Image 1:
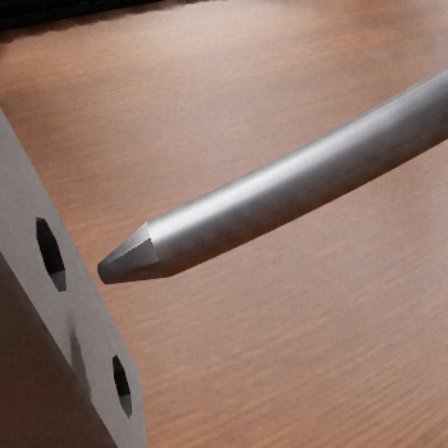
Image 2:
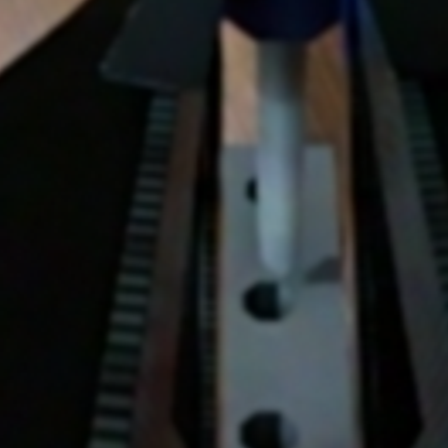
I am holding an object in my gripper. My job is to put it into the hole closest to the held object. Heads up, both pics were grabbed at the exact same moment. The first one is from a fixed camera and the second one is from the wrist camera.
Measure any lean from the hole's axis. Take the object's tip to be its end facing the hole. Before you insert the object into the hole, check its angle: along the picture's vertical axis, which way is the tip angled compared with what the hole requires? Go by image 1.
Down

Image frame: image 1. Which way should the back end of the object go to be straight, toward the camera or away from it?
Away from the camera, by 4°.

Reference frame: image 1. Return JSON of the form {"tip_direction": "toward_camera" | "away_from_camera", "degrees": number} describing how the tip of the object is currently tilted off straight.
{"tip_direction": "away_from_camera", "degrees": 4}

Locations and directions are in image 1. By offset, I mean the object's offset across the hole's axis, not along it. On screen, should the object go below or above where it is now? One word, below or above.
above

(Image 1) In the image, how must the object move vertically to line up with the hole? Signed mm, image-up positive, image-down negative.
+4.1 mm

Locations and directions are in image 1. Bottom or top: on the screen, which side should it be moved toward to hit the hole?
top
